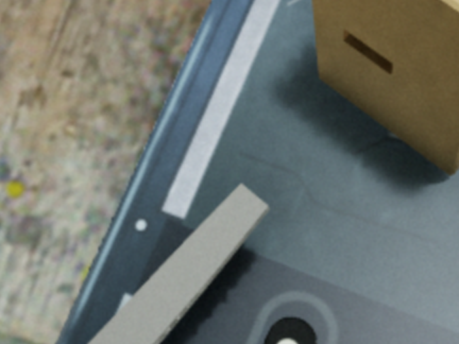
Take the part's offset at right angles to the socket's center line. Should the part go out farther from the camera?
No

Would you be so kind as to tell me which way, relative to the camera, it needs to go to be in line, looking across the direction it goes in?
Toward the camera

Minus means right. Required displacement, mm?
1 mm

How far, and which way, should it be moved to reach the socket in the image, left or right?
1 mm left
